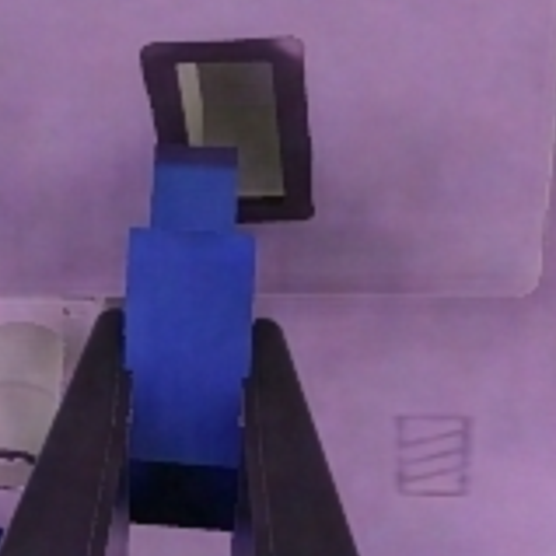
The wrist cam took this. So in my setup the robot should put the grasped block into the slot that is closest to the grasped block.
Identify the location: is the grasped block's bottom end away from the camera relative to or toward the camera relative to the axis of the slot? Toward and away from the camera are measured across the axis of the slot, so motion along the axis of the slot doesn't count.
away
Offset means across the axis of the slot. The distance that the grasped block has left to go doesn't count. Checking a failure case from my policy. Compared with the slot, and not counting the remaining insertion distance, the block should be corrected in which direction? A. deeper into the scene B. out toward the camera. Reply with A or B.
B
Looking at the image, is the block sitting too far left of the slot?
Yes
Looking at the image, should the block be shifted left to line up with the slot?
No
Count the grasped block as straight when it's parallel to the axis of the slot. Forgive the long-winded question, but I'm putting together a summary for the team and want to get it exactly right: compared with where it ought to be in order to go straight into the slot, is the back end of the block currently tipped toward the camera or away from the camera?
Toward
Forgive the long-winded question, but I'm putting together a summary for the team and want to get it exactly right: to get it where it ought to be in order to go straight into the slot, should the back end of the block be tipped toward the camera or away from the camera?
Away
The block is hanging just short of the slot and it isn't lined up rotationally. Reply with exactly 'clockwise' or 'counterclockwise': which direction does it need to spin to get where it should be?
counterclockwise
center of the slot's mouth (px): (232, 137)
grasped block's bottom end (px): (193, 215)
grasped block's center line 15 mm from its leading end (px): (186, 368)
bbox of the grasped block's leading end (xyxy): [153, 143, 237, 281]
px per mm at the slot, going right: 12.5
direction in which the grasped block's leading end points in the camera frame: [0.12, -0.72, 0.68]
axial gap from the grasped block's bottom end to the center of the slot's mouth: 1.6 mm
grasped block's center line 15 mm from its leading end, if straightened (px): (186, 374)
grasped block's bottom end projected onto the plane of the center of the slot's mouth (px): (194, 199)
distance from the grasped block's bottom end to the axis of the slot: 9.6 mm
